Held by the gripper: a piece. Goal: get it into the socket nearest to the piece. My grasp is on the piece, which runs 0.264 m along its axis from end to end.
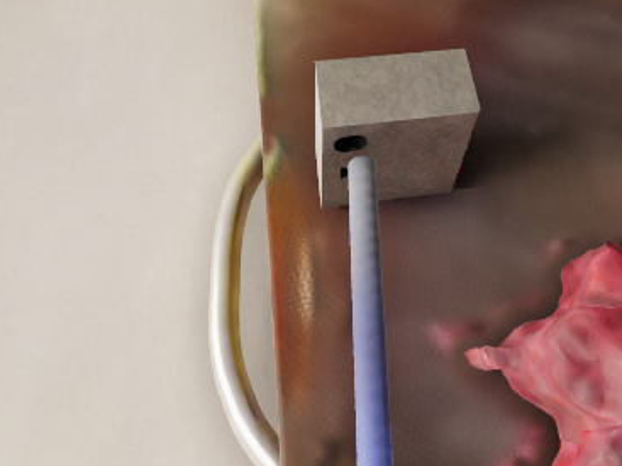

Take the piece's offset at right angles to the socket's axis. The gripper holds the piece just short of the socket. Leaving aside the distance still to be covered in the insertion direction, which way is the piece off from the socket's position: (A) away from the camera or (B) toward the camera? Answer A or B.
B

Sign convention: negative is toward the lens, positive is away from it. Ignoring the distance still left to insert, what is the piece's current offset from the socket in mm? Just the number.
-1.7

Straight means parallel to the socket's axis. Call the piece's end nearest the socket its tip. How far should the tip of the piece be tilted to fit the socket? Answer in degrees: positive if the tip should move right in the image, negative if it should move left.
-4.5°

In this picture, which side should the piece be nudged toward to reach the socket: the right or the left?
It should be nudged toward the left.

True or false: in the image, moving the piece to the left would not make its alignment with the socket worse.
True

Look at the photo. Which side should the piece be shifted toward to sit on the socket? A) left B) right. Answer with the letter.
A

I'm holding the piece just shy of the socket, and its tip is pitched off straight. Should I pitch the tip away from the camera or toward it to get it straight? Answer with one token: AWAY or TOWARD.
TOWARD
